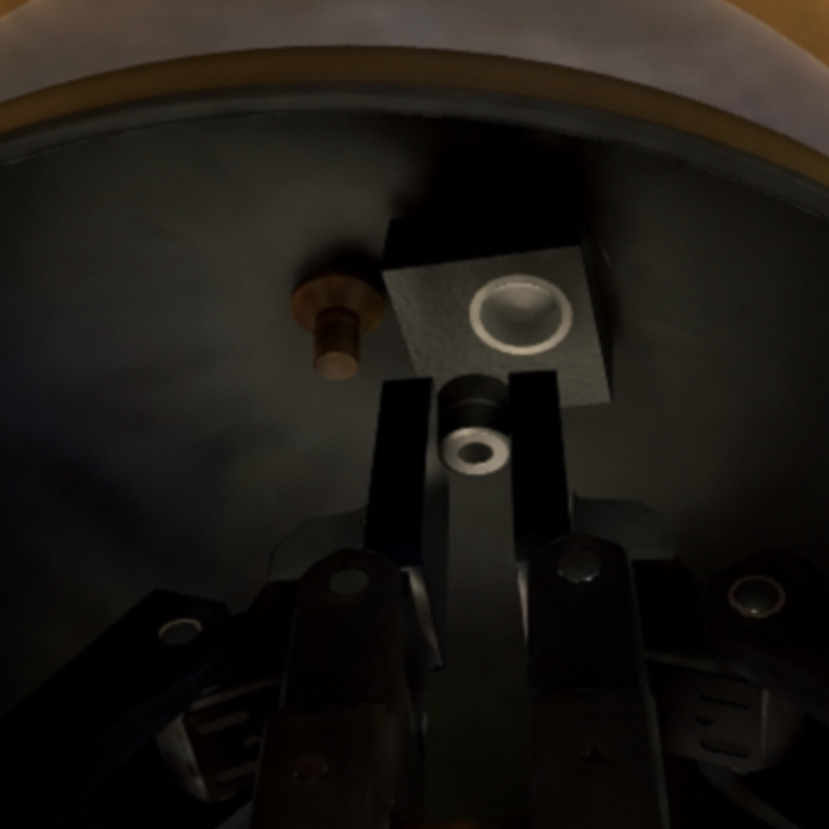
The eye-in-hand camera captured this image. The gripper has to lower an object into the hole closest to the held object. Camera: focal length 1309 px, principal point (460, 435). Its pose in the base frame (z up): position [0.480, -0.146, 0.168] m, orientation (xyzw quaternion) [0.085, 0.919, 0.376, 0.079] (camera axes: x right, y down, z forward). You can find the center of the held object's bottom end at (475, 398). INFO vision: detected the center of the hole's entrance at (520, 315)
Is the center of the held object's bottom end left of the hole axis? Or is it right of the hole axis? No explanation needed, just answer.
left
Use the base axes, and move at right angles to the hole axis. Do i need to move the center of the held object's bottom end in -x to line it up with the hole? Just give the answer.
yes
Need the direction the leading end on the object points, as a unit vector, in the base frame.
[0.06, -0.09, -0.99]
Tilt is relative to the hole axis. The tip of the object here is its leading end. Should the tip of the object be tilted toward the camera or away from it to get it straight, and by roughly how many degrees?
Away from the camera, 4°
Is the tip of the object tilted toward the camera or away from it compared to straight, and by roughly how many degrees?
Toward the camera, 4°
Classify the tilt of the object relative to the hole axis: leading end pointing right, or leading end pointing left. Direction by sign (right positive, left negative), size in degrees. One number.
-5
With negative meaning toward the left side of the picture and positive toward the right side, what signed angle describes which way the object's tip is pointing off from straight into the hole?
-5°
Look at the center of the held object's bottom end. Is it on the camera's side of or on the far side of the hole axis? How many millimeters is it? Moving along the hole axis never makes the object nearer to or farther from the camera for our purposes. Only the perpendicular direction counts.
far side, 0.6 mm
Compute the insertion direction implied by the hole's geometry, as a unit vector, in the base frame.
[0.00, 0.00, -1.00]
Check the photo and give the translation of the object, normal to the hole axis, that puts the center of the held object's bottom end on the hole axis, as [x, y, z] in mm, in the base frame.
[-5.4, 0.9, 0.0]
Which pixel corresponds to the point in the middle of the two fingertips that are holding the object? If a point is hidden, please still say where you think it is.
(479, 432)
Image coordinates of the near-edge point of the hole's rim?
(524, 283)
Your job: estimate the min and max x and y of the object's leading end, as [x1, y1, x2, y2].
[436, 372, 514, 424]
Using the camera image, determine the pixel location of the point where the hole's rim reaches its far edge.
(517, 347)
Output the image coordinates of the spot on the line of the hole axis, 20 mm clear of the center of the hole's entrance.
(513, 406)
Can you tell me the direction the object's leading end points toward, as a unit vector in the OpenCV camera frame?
[0.00, -0.76, 0.65]
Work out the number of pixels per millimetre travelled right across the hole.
6.6
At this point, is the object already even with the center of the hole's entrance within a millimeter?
no
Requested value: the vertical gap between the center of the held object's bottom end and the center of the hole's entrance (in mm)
18.5 mm
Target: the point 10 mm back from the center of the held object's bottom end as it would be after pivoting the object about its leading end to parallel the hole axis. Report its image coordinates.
(469, 449)
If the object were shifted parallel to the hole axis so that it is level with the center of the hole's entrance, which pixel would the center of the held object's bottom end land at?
(484, 315)
